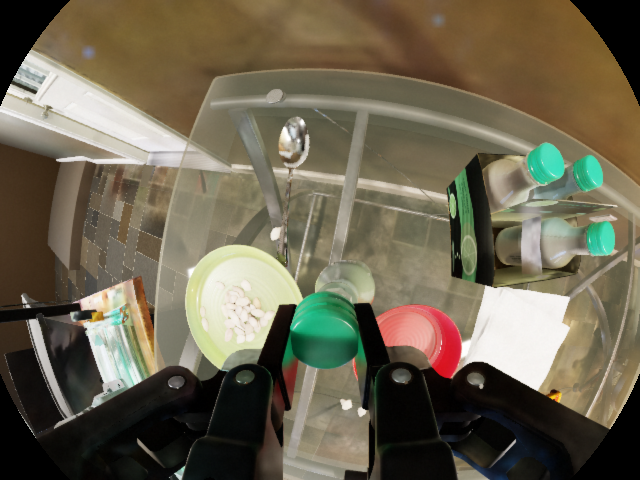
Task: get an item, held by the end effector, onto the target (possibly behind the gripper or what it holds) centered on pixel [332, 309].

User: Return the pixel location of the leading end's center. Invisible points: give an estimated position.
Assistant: x=325, y=320

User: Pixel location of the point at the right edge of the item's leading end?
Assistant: x=358, y=318

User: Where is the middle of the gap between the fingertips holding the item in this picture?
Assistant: x=325, y=323

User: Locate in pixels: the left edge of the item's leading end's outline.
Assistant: x=293, y=320

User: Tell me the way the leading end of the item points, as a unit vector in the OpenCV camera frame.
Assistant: [0.04, -0.18, 0.98]

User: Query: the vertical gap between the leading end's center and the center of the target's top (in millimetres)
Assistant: 33

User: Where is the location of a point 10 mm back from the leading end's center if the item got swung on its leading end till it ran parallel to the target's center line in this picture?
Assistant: x=320, y=327

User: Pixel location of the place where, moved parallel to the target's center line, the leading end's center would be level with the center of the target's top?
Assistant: x=336, y=303

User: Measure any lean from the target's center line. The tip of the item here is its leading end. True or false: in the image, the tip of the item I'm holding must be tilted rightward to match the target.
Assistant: True

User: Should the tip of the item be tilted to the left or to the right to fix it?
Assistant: The tip should be tilted to the right.

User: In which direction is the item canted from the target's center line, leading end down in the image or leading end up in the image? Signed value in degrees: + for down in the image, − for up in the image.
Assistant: -14.0

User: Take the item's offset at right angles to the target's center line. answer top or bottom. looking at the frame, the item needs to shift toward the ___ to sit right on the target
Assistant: bottom

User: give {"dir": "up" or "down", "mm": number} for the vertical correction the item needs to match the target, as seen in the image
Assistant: {"dir": "down", "mm": 3}
